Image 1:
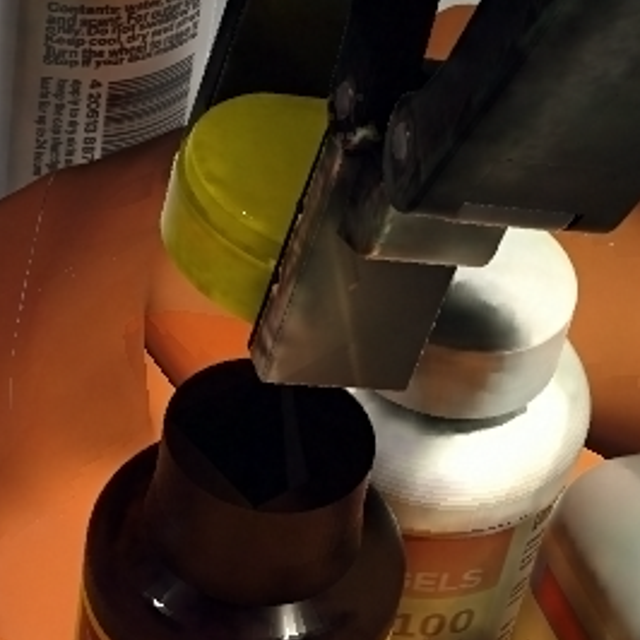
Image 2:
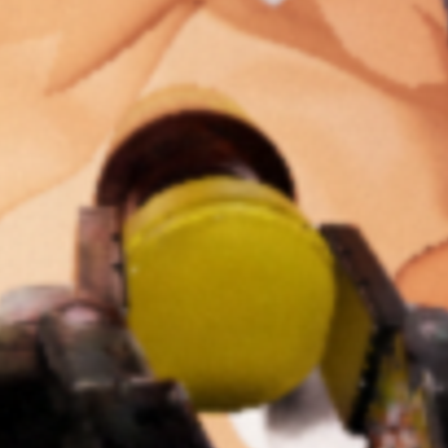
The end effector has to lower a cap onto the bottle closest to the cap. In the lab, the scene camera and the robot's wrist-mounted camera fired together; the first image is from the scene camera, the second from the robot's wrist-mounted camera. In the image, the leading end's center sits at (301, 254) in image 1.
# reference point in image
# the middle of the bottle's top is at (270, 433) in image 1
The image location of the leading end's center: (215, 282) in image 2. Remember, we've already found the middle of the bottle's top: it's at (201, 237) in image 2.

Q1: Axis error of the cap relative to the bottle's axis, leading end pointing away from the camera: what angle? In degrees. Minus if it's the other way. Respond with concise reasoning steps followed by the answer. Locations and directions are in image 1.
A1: If it were straight, the cap would be seen about 48° from end-on
It's seen about 57° from end-on
Its back end leans 57 - 48 = 9° further from the camera, so its leading end points nearer to the camera
Answer: -9

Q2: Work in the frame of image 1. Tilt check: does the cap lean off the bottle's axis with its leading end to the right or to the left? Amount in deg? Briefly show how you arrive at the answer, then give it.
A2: Leading end at (301, 254)
10 mm back along its center line: (322, 196)
If it were straight, that would be at (312, 200)
The difference has a component of 9.0 px to the right
At about 7.4 px/mm, that's 9.0 / 7.4 = 1.2 mm
Its back end leans asin(1.2 / 10) = 7° that way, so its leading end points to the left
Answer: 7 degrees left

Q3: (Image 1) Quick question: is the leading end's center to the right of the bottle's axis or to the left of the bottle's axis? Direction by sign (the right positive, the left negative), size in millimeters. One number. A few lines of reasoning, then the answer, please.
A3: Leading end at (301, 254), bottle at (270, 433)
Gap along the axis ≈ 35.2 mm
Pushed straight on, it lands at (268, 429)
Its miss has a component of 2.8 px to the left
Scale that way ≈ 6.8 px/mm
Offset = 2.8 / 6.8 = 0.4 mm
Answer: -0.4
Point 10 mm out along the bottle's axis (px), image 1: (279, 386)
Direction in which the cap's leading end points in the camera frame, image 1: [-0.30, 0.76, 0.57]
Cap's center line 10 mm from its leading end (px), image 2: (223, 308)
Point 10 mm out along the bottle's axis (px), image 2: (203, 249)
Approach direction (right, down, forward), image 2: [0.09, -0.09, 0.99]
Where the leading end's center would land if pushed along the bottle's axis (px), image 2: (204, 237)
